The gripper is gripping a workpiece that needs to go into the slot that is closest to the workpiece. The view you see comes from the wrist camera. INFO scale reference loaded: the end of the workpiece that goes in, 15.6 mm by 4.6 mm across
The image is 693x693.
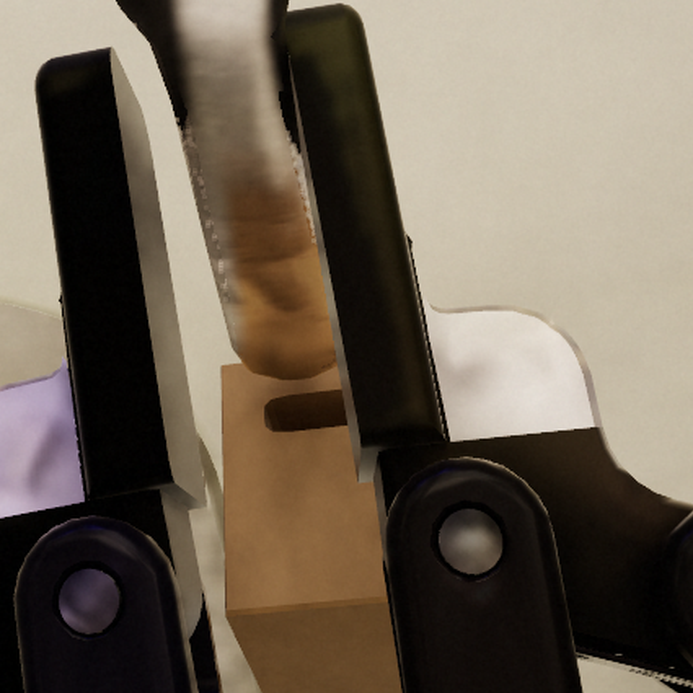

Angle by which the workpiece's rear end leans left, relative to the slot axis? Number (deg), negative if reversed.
-1
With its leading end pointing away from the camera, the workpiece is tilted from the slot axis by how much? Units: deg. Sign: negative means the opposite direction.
+19
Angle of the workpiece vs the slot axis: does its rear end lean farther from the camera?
no
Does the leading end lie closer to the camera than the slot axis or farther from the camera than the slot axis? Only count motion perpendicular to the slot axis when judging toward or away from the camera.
farther
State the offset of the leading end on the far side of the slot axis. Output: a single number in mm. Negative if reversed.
+5.4
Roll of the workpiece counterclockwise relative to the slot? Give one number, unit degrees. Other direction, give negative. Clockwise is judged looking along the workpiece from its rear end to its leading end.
0
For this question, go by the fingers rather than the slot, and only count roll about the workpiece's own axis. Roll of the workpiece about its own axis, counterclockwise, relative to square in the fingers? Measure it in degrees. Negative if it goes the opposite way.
-3
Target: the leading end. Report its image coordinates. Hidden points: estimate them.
(296,369)
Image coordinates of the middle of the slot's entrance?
(321,409)
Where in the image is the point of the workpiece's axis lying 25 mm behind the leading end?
(285,322)
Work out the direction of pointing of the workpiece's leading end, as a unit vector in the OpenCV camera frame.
[0.15, 0.37, 0.92]
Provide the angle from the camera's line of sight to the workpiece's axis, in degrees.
15
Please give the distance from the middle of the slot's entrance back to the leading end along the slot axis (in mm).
3.9
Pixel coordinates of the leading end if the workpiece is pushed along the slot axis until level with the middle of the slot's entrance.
(300,383)
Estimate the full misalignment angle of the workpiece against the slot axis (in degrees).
19
